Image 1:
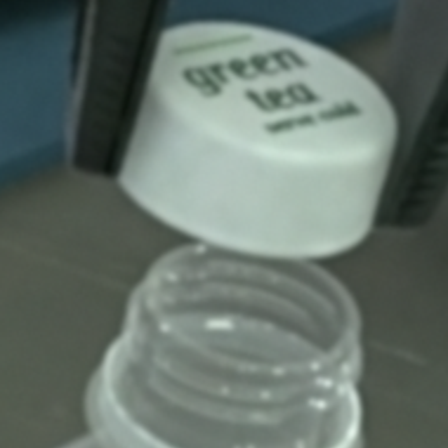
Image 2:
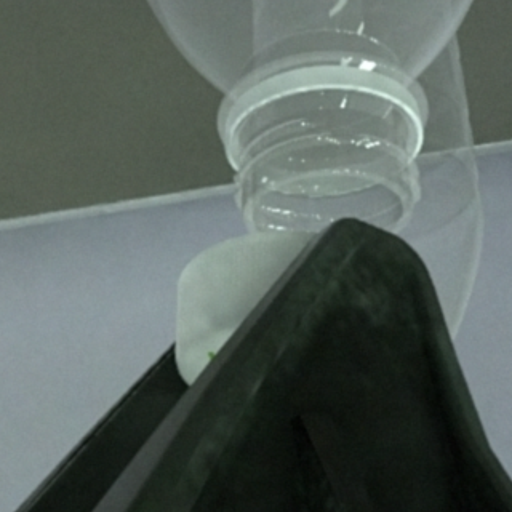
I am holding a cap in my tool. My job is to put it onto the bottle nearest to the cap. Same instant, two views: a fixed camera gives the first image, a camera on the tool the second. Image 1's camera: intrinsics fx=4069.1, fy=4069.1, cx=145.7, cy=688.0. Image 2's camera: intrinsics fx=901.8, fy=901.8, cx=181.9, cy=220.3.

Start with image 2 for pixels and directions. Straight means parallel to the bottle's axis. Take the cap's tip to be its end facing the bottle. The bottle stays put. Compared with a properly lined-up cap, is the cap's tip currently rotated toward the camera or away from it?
The tip is rotated 6.6° away from the camera.
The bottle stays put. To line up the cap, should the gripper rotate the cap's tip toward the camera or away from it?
Rotate the tip 6.6° toward the camera.
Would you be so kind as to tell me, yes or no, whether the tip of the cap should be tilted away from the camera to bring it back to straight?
No
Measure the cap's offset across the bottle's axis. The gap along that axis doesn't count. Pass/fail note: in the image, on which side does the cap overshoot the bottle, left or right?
Left
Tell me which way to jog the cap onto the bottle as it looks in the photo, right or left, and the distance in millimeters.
Right, 6.3 millimeters
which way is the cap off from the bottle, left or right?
left
